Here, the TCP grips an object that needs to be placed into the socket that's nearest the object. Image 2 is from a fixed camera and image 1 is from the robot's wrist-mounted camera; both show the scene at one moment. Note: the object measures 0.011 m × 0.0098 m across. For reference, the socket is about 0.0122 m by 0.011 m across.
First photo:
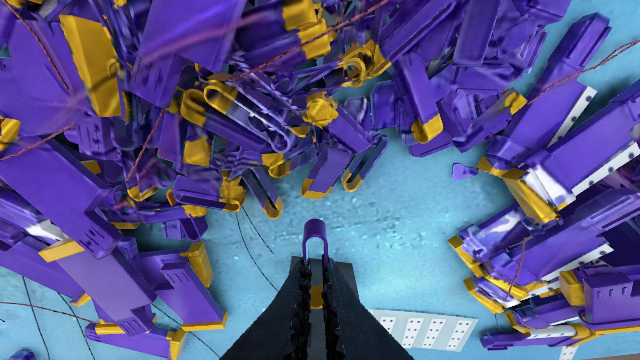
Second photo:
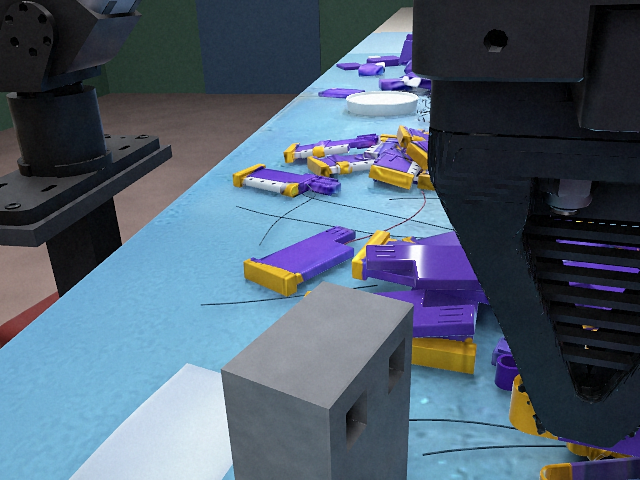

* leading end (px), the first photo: (316, 298)

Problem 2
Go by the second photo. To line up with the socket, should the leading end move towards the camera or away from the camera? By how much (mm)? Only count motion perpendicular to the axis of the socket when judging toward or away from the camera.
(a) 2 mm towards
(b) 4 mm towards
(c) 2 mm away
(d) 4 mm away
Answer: d

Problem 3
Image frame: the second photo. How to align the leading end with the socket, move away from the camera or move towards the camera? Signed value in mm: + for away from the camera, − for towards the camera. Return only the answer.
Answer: 4
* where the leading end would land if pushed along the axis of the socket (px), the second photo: (392, 362)
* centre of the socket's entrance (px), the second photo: (396, 365)
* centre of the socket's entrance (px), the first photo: (301, 333)

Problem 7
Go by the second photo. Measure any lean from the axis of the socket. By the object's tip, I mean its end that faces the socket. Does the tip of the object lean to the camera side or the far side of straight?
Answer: It leans to the camera side, by 8°.

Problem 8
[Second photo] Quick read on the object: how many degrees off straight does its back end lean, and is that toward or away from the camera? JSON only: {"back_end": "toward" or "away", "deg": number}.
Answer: {"back_end": "away", "deg": 8}
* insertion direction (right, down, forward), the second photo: [-0.86, -0.18, 0.47]
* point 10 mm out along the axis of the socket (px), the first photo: (303, 320)

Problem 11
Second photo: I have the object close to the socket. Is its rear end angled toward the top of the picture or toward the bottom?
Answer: Top

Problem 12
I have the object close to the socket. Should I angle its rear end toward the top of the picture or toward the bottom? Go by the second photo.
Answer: Bottom
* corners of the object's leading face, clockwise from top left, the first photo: (309, 288), (323, 288), (324, 309), (308, 309)
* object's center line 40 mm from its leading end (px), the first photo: (314, 226)
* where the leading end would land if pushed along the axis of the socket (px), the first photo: (306, 339)
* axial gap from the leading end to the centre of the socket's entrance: 31 mm
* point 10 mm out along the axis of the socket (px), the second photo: (431, 376)
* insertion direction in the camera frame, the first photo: [-0.18, 0.91, 0.37]
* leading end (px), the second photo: (510, 398)
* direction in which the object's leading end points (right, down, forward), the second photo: [-0.94, -0.11, 0.32]

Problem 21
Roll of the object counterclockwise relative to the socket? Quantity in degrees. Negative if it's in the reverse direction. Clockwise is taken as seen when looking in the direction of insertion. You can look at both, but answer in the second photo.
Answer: 0
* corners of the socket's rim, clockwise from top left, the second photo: (405, 336), (404, 372), (388, 395), (389, 357)

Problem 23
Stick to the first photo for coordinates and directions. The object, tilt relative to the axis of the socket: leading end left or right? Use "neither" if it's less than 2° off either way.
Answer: right

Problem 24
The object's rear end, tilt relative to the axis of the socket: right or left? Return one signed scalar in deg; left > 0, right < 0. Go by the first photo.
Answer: 10
